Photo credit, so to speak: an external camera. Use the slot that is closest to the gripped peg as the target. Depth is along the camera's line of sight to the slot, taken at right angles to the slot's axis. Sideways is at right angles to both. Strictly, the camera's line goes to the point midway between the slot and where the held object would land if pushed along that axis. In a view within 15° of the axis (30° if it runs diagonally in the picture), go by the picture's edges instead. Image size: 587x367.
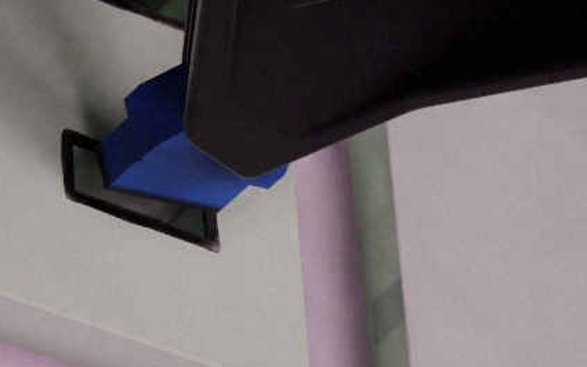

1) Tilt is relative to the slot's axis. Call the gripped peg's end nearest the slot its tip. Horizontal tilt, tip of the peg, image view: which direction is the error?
Left
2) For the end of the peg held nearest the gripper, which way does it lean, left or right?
right
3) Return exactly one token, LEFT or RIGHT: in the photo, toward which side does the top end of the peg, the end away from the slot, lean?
RIGHT
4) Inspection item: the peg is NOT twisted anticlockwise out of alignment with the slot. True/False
False
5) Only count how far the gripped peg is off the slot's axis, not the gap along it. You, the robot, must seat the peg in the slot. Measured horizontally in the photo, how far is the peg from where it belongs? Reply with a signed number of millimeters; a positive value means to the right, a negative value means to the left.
+1 mm
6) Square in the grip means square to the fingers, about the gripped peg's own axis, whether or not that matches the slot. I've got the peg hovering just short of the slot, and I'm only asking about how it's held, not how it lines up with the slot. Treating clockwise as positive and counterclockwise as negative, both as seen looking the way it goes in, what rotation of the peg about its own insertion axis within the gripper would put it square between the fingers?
14°
